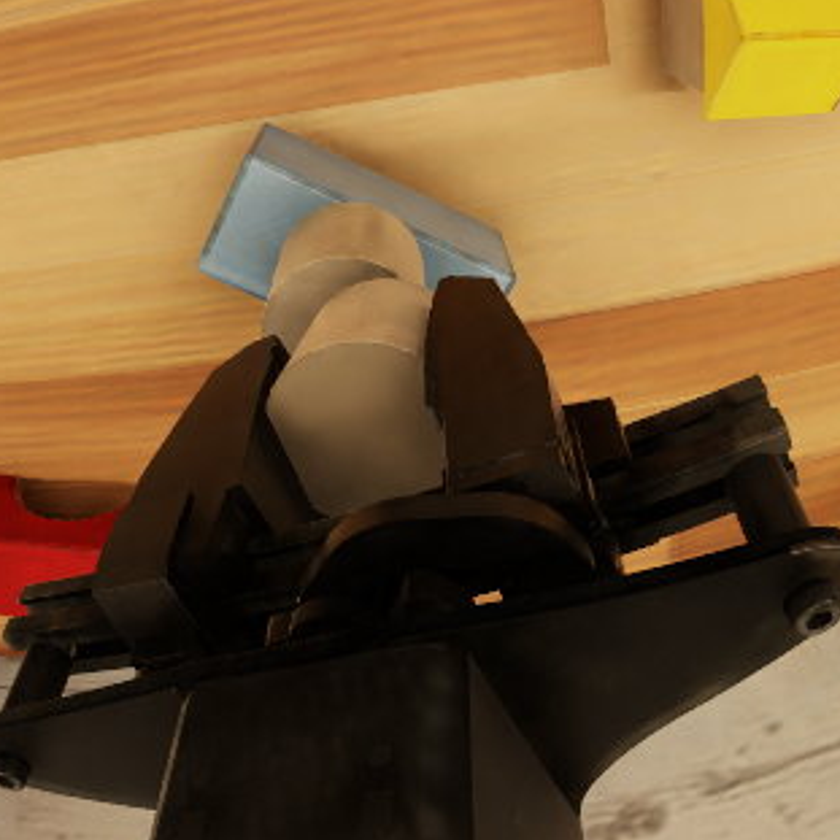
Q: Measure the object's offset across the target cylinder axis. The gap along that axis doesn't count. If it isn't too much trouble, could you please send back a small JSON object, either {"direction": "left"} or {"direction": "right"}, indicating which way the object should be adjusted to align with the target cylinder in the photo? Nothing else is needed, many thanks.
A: {"direction": "left"}

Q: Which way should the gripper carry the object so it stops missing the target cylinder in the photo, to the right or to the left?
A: It should carry it to the left.

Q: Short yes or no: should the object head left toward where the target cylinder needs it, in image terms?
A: Yes

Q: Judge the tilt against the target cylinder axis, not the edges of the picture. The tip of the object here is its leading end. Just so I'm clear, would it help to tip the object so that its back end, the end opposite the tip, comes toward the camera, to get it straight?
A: No

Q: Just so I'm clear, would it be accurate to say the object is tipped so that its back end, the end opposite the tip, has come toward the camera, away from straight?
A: Yes

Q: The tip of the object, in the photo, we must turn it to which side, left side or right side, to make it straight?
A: left

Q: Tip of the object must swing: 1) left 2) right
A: 1

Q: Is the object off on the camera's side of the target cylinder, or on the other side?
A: the other side

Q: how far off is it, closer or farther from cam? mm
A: farther, 1.4 mm
